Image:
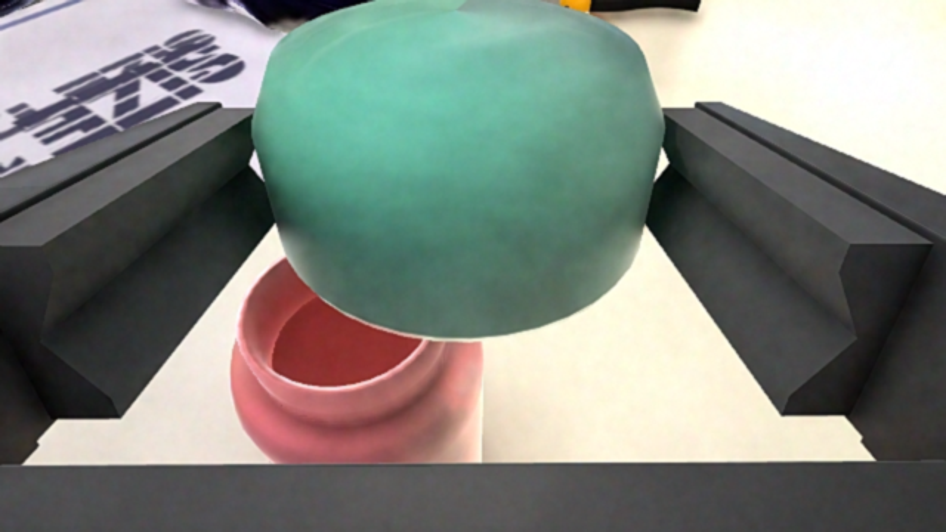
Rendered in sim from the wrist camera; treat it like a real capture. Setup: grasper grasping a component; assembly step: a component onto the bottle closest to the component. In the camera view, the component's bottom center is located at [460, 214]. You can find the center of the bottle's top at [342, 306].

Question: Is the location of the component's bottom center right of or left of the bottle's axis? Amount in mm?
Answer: 31.8 mm right
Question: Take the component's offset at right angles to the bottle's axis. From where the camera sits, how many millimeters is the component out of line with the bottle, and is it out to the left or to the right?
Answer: 31.8 mm, to the right
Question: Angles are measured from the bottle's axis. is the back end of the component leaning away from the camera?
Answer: yes
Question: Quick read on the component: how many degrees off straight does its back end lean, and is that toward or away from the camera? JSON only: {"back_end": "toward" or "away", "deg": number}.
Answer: {"back_end": "away", "deg": 6}
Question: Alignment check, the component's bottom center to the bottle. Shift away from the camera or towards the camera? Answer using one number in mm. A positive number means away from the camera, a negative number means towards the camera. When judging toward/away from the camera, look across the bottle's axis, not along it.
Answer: +11.3
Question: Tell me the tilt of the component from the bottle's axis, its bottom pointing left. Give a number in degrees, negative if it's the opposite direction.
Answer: +2
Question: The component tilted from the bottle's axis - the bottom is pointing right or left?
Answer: Left
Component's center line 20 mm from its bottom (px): [458, 129]
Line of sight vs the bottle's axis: 38°
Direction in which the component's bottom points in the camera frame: [0.00, 0.72, 0.69]
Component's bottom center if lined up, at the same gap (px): [307, 203]
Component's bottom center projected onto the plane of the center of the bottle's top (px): [464, 316]
